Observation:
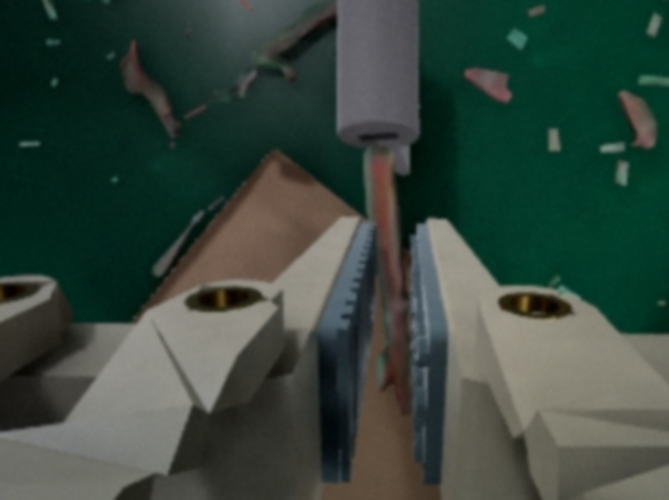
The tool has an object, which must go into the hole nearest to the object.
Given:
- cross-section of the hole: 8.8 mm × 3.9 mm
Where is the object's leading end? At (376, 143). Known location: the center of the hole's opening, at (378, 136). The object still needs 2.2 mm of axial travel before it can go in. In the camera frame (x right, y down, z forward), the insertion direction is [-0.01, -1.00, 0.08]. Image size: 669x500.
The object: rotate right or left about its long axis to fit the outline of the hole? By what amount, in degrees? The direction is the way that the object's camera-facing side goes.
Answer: Can't tell exactly from this view: probably between 29° left and 3° right. A closer look or another angle would help.

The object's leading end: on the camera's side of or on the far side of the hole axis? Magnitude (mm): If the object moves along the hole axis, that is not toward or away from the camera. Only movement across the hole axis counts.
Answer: Camera's side, 2 mm

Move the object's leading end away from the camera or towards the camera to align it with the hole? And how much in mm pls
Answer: Away, 2 mm

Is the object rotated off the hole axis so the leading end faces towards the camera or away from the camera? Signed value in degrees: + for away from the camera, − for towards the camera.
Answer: -1

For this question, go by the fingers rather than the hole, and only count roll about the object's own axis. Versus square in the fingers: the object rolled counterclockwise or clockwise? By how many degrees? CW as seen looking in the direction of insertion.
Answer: Unclear from this view: somewhere between 7° clockwise and 25° counterclockwise. A closer look or another angle would help.

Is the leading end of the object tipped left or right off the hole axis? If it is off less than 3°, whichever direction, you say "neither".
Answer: Left

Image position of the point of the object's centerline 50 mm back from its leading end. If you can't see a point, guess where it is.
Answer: (401, 376)

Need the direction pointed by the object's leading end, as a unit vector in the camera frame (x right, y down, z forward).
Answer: [-0.11, -0.99, 0.06]

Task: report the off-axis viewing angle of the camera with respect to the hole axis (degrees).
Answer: 70°

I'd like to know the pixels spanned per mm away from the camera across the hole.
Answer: 1.6

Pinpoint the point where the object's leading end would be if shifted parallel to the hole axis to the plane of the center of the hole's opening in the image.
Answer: (376, 134)

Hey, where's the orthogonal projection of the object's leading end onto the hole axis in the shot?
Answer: (378, 146)
